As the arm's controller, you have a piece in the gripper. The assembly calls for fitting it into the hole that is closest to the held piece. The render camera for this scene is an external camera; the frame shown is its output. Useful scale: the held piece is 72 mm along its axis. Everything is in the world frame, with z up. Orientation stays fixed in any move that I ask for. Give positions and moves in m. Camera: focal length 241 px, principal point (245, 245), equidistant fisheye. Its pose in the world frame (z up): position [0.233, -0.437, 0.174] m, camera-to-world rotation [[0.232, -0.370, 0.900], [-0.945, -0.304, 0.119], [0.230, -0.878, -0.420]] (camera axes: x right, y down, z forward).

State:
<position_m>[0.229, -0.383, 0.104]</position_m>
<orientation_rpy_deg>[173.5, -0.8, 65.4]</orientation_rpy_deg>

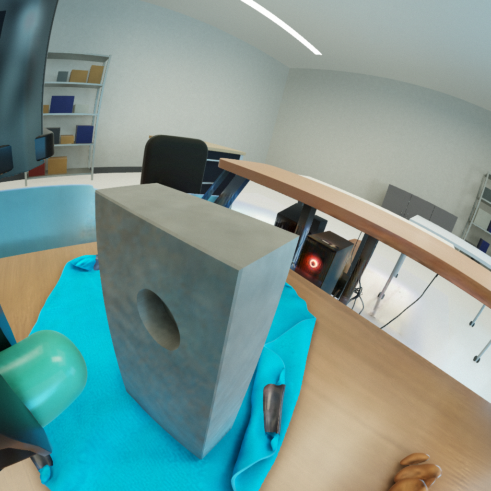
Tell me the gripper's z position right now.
0.104 m
